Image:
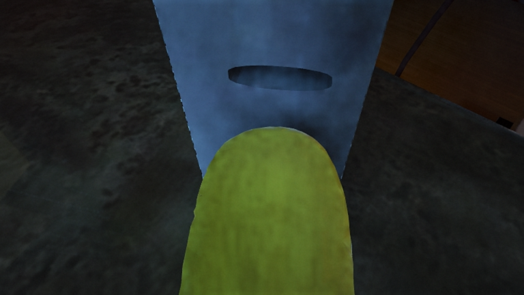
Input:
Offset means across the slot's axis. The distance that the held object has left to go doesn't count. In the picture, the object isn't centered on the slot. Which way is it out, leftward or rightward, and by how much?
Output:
Rightward, 1 mm

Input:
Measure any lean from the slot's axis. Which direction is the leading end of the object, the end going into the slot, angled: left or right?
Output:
left

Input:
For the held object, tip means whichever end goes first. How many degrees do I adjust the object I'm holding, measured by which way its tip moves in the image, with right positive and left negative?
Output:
8°

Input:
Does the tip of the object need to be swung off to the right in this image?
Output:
Yes.
